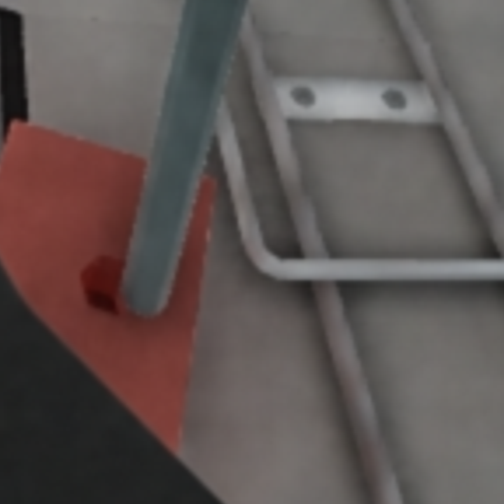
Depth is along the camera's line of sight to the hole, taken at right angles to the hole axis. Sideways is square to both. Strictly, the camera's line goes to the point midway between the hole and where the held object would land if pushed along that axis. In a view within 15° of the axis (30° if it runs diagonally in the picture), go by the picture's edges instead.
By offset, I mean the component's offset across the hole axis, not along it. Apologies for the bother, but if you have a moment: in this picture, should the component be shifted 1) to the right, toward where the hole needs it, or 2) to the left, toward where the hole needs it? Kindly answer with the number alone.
2
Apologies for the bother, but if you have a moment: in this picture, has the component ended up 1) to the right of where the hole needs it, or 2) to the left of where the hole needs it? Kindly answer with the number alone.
1
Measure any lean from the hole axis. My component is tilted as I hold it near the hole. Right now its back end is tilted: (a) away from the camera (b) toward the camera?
a
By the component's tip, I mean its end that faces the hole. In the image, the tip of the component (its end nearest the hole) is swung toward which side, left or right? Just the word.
right
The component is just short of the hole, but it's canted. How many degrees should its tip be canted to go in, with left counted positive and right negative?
+9°
